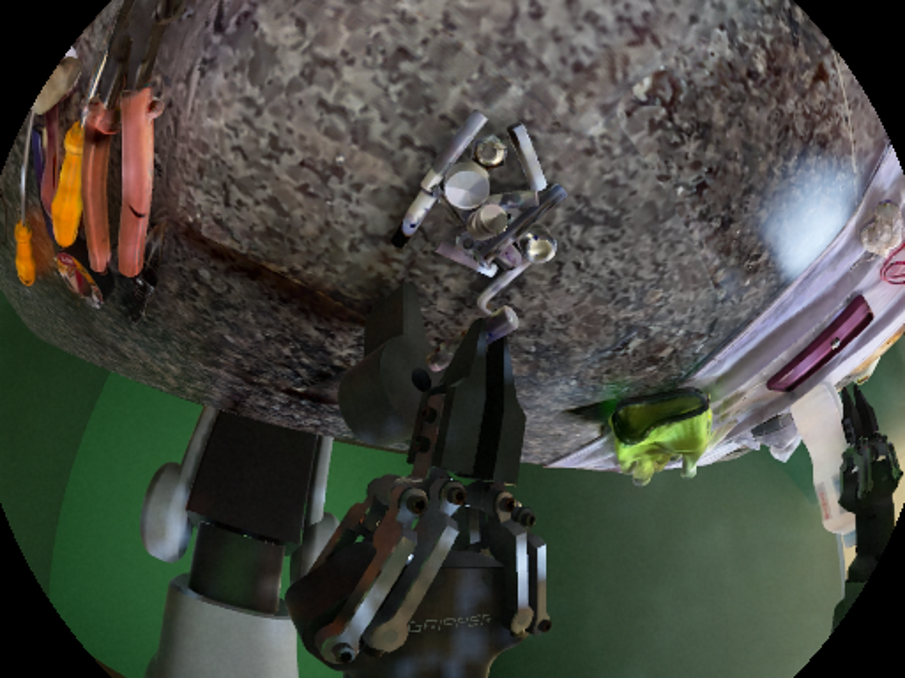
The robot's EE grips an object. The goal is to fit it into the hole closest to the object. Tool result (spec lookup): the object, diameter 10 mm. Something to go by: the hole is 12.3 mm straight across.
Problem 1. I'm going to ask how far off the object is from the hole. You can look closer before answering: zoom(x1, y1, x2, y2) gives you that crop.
zoom(380, 260, 560, 440)
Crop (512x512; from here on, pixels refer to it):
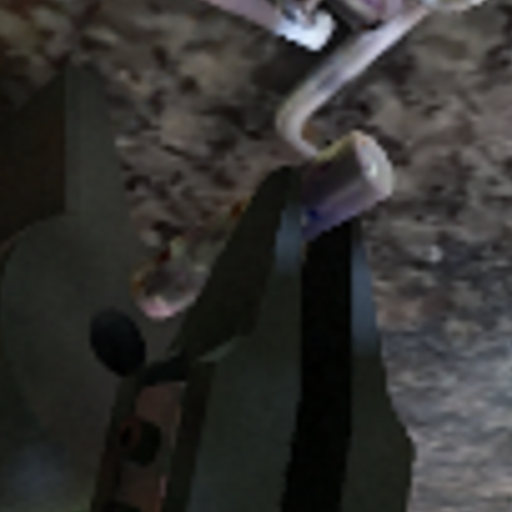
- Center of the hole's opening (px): (118, 341)
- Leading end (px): (148, 291)
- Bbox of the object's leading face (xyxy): [124, 263, 170, 319]
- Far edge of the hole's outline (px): (139, 329)
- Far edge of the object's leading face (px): (164, 282)
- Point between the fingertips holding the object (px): (318, 175)
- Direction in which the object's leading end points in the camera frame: [-0.72, 0.43, 0.55]
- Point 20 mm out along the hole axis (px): (204, 294)
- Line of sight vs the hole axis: 47 degrees
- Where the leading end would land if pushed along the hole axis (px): (115, 309)
